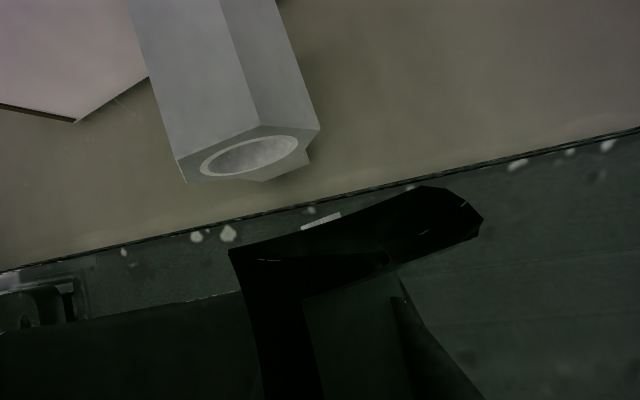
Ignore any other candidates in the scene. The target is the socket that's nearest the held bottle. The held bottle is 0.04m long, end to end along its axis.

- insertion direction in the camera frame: [-0.33, -0.94, 0.08]
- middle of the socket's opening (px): (251, 157)
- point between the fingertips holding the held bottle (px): (337, 260)

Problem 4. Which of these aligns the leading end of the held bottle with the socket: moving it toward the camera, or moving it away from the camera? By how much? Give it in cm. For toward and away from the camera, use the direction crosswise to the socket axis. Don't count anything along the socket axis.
toward, 0.07 cm

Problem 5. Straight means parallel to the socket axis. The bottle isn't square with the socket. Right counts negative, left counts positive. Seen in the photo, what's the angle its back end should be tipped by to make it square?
2.0°

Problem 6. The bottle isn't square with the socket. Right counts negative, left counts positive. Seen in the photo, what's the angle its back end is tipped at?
-2.0°
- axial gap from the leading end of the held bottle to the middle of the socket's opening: 2.30 cm
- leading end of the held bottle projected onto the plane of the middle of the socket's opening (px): (293, 144)
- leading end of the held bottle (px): (319, 219)
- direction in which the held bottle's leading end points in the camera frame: [-0.36, -0.93, 0.08]
